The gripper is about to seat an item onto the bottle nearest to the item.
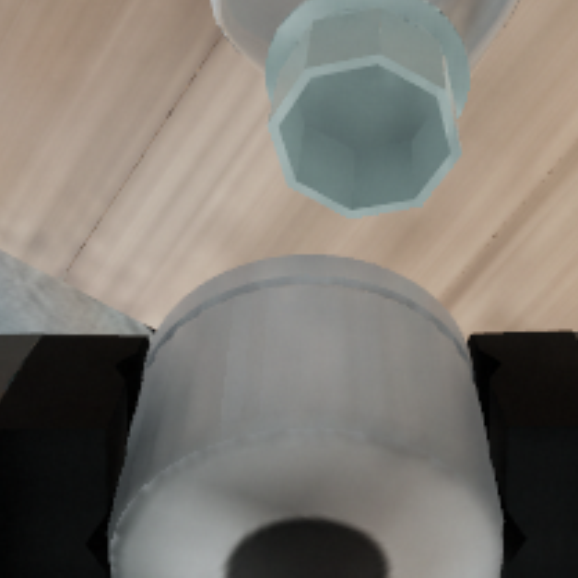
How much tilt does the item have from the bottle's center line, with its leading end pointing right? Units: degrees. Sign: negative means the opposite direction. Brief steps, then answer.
Leading end at (309, 379)
10 mm back along its center line: (307, 480)
If it were straight, that would be at (299, 478)
The difference has a component of 8.7 px right
At about 11.62 px/mm, that's 8.7 / 11.62 = 0.7 mm
Its back end leans asin(0.7 / 10) = 4° that way, so its leading end points left
Final answer: -4
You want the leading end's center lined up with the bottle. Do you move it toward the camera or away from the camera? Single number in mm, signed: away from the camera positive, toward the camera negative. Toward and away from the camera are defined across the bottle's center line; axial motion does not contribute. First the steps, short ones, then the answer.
Leading end at (309, 379), bottle at (364, 140)
Gap along the axis ≈ 34.4 mm
Pushed straight on, it lands at (330, 161)
Its miss has a component of 23.8 px away from the camera
Scale that way ≈ 6.27 px/mm
Offset = 23.8 / 6.27 = 3.8 mm
Final answer: -3.8
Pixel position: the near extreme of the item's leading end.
(316, 250)
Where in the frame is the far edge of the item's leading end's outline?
(302, 491)
